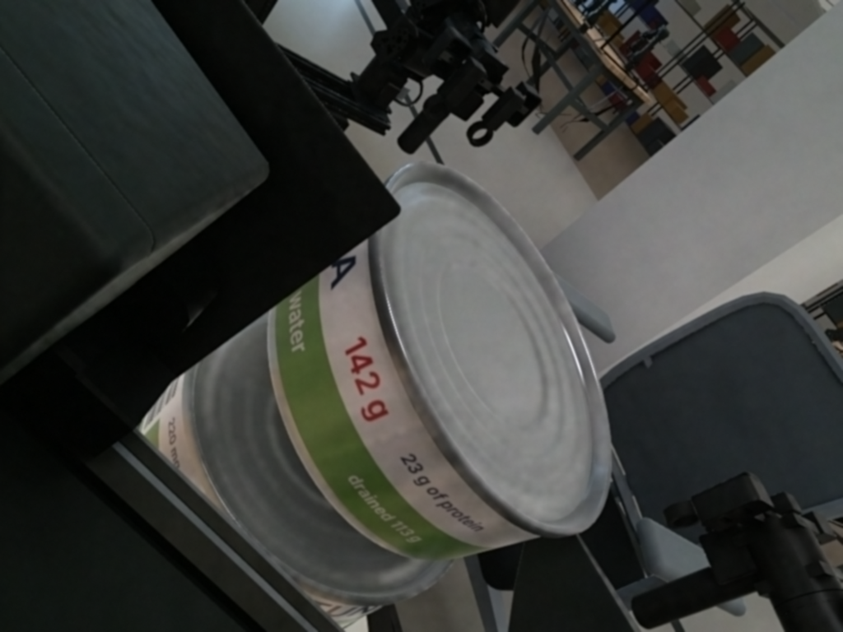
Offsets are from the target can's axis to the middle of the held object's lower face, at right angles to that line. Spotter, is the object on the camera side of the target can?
No
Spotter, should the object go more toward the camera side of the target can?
Yes
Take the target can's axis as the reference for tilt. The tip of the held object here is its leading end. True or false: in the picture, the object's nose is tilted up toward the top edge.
True
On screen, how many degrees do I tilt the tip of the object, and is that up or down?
11°, down
